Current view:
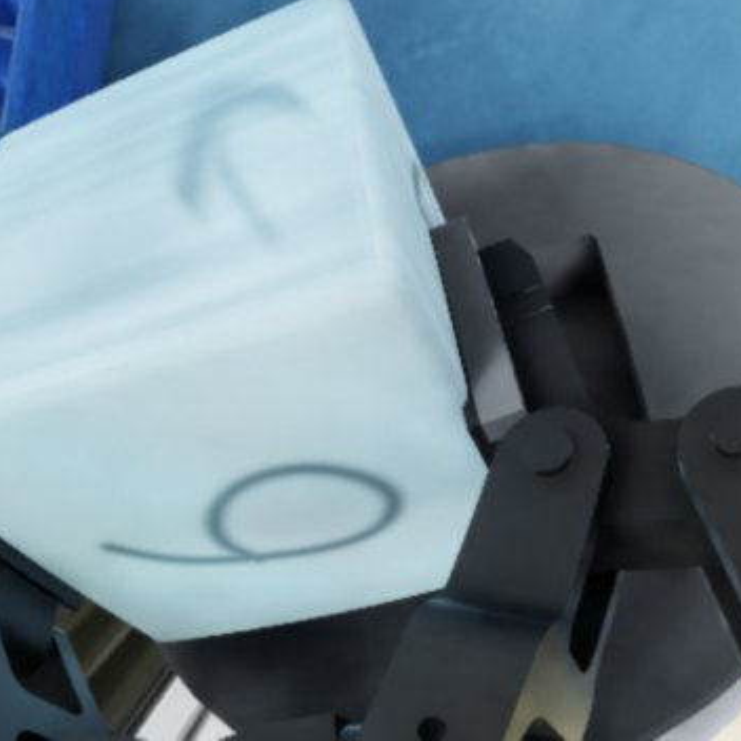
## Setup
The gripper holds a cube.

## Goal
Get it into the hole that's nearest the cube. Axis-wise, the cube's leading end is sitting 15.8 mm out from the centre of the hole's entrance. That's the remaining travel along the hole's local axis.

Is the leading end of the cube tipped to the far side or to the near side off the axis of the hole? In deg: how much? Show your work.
Leading end at (326, 449)
50 mm back along its center line: (202, 277)
If it were straight, that would be at (201, 275)
The difference has a component of 2.3 px to the near side
At about 3.84 px/mm, that's 2.3 / 3.84 = 0.6 mm
Its rear end leans asin(0.6 / 50) = 1° that way, so its leading end points to the far side
=> 1° to the far side
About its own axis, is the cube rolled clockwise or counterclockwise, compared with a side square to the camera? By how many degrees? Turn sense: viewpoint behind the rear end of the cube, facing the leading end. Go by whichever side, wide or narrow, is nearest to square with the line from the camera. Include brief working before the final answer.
Across its leading end, its midline runs from (170, 489) to (499, 394)
Square to the camera, that would run from (181, 548) to (467, 343)
So it's rolled about 25° clockwise
=> 25° clockwise
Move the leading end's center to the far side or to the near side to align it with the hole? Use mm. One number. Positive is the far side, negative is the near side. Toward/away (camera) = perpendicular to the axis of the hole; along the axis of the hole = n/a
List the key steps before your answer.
Leading end at (326, 449), hole at (463, 392)
Gap along the axis ≈ 15.8 mm
Pushed straight in, it lands at (355, 487)
Its miss has a component of 28.3 px to the near side
Scale that way ≈ 3.73 px/mm
Offset = 28.3 / 3.73 = 7.6 mm
=> 7.6
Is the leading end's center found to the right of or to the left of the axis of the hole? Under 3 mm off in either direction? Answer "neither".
left
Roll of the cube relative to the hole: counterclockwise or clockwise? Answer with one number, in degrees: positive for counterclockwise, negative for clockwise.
7
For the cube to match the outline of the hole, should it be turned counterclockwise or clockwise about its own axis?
clockwise
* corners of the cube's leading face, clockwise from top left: (180, 363), (462, 268), (545, 561), (160, 646)
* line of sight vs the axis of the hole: 38°
